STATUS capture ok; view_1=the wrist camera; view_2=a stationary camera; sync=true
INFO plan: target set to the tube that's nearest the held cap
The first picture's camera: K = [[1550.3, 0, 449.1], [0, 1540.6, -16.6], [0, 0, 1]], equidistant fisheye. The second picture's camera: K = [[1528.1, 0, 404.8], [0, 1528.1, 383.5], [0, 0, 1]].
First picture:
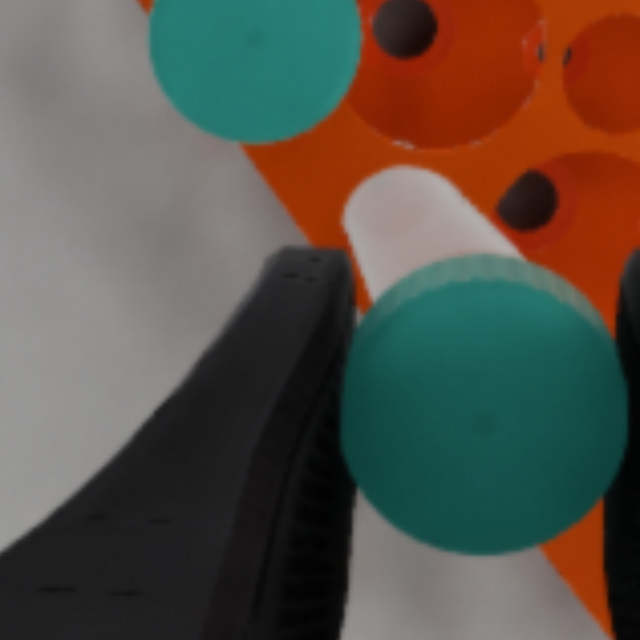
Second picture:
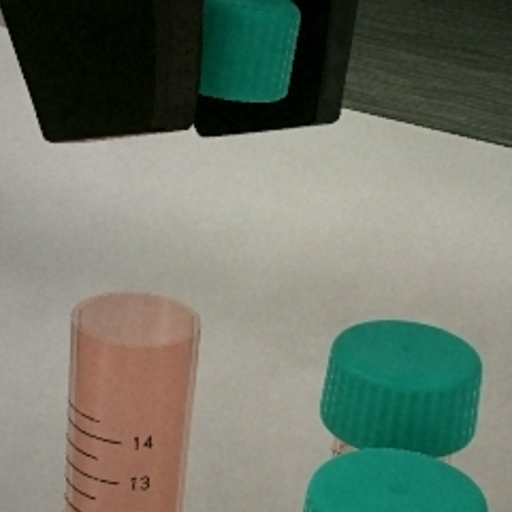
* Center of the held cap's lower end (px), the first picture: [481, 390]
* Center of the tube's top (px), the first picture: [477, 332]
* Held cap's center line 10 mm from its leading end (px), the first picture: [484, 421]
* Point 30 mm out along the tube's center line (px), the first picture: [528, 422]
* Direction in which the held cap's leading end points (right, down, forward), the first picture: [0.00, 0.04, 1.00]
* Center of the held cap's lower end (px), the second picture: [201, 73]
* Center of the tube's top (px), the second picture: [136, 317]
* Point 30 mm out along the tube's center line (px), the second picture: [153, 96]
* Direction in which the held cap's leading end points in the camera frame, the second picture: [-0.26, 0.89, 0.38]
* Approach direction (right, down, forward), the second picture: [-0.15, 0.88, 0.45]
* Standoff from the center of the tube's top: 33.4 mm
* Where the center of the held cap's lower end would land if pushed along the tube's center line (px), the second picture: [180, 320]
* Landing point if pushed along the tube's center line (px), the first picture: [434, 296]
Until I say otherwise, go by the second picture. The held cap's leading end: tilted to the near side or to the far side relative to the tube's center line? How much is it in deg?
Near side, 3°
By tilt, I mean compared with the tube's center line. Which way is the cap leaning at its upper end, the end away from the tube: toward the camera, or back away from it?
Back away from it
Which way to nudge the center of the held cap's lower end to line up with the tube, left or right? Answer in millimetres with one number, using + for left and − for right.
+5.6
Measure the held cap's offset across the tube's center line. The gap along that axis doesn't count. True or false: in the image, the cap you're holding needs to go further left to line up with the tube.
True
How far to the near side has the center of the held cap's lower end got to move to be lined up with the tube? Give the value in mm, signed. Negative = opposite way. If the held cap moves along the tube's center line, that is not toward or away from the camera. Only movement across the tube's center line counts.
+0.4
